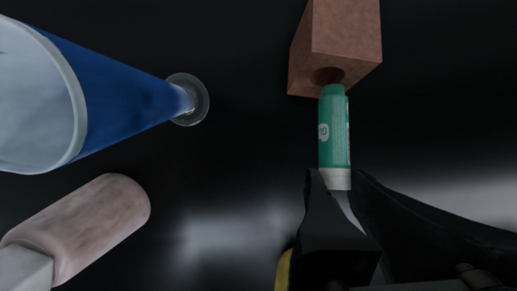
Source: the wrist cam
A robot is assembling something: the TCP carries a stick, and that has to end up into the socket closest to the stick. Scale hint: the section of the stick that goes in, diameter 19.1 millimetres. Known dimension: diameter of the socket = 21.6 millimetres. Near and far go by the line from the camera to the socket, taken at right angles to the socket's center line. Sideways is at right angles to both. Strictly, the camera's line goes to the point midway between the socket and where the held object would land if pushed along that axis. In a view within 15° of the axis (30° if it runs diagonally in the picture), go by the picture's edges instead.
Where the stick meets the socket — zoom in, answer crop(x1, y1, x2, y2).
crop(230, 50, 400, 220)
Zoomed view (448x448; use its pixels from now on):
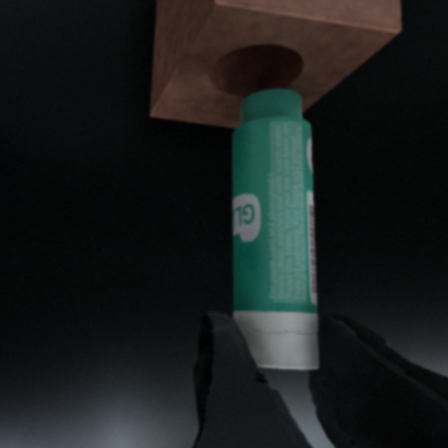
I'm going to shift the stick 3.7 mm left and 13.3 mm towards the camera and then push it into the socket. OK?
No. Tilt the stick's rear end 4° towards the camera, pivoting on its leading end. Then make that move, and slide it straight in.
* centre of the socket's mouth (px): (254, 72)
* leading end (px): (269, 102)
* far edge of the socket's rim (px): (255, 95)
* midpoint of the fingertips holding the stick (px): (270, 344)
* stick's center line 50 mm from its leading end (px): (273, 291)
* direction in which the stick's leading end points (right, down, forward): [0.04, -0.99, 0.15]
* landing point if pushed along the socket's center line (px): (270, 98)
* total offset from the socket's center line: 13.8 mm
